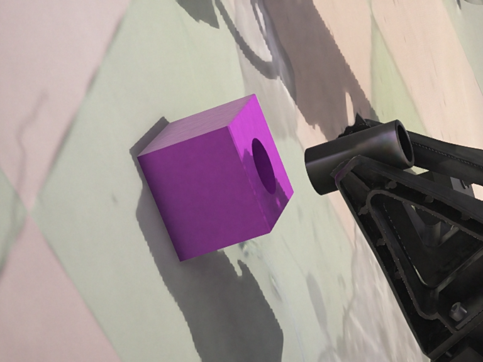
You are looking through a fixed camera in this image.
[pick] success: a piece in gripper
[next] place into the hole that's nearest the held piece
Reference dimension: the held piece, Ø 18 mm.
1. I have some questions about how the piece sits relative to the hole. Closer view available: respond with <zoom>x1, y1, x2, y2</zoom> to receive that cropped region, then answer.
<zoom>210, 60, 430, 280</zoom>
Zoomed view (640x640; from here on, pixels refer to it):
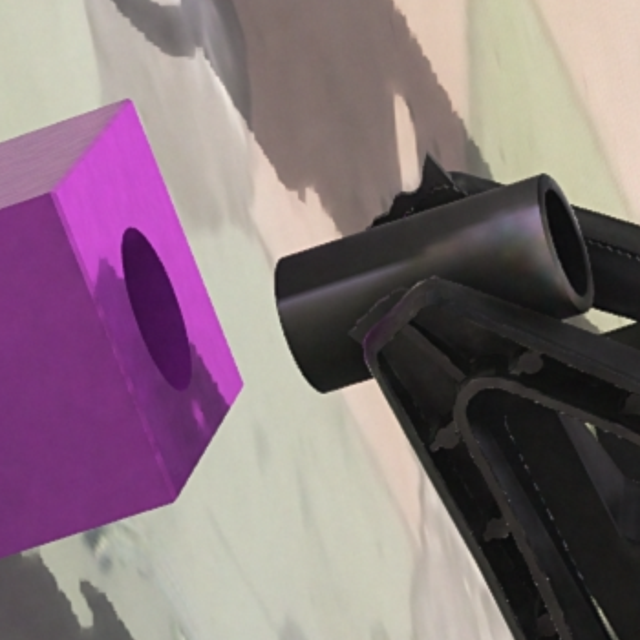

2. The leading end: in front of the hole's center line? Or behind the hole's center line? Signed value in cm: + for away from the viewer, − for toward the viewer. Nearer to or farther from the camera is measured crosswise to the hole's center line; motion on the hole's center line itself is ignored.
-0.17

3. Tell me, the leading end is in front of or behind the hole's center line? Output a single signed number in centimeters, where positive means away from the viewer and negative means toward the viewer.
-0.17

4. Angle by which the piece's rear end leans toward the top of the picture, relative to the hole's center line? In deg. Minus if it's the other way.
-1

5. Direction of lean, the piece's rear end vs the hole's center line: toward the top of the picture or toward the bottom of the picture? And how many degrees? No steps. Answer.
1° down
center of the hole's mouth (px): [156, 309]
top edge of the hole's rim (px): [129, 227]
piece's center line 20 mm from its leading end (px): [449, 279]
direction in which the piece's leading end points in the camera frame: [-0.90, 0.29, 0.33]
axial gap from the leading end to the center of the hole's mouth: 1.77 cm
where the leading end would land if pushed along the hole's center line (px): [172, 368]
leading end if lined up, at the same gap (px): [285, 266]
